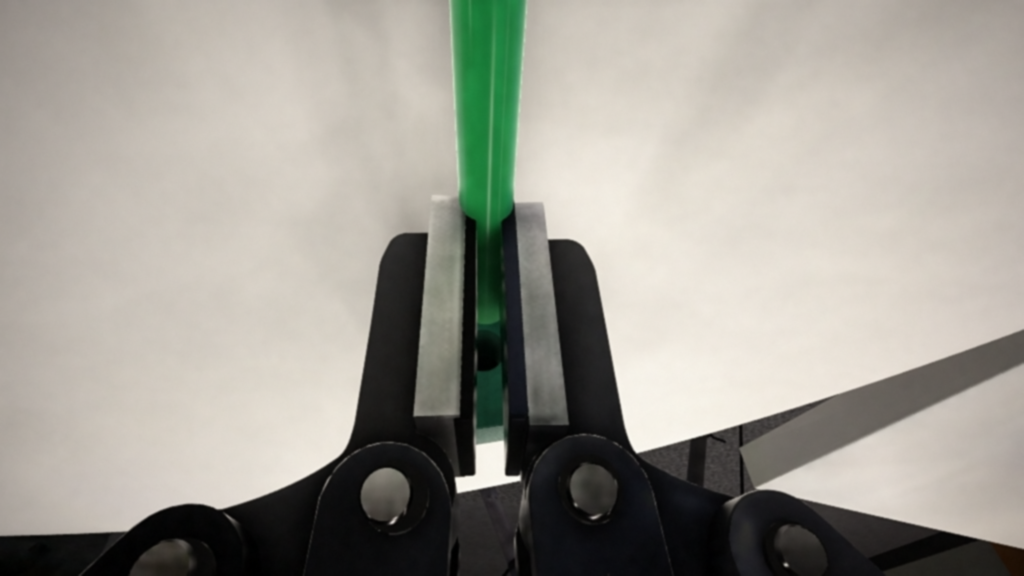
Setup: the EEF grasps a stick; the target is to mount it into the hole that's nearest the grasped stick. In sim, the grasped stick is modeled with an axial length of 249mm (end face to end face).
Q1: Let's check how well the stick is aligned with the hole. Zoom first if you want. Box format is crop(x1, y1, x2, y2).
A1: crop(360, 200, 570, 410)
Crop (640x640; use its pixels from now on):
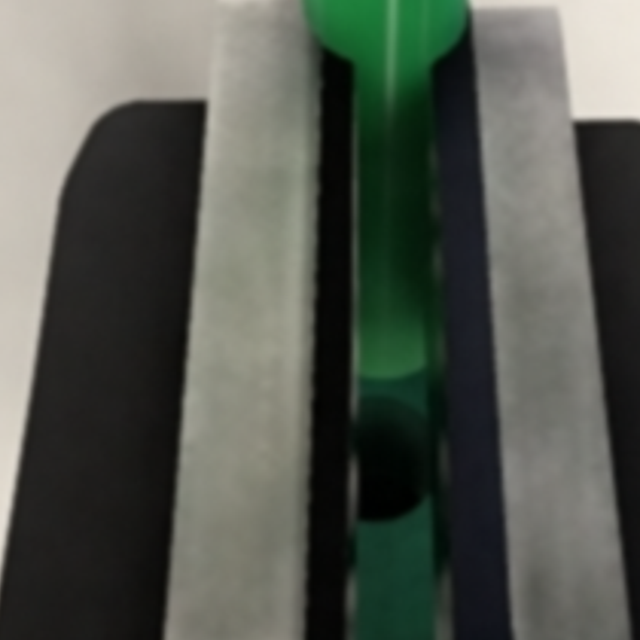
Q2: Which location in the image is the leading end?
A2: (382, 325)
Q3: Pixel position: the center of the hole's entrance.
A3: (372, 457)
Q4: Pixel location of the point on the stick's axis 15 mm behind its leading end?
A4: (387, 166)
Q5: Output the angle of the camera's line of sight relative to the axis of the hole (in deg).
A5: 15
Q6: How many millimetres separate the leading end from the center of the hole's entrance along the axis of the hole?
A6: Can't tell exactly from nearly end-on: about 21 to 33 mm. A look from the side would help.
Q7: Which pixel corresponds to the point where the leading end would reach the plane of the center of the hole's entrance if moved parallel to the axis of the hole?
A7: (379, 426)
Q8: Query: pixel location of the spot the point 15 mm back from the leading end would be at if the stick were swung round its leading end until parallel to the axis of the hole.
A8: (385, 231)
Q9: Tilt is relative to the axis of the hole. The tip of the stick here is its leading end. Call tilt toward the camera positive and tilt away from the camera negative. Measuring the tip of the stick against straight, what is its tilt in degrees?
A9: +16°
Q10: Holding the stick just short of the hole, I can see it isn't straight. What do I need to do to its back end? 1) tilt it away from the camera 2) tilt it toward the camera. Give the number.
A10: 2
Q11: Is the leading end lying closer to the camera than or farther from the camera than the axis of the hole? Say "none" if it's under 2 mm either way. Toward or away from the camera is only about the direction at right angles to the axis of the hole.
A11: Farther
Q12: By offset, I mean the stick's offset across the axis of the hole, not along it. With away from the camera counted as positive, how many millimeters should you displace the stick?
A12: -2.5 mm
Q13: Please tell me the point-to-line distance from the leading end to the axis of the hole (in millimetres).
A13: 2.5
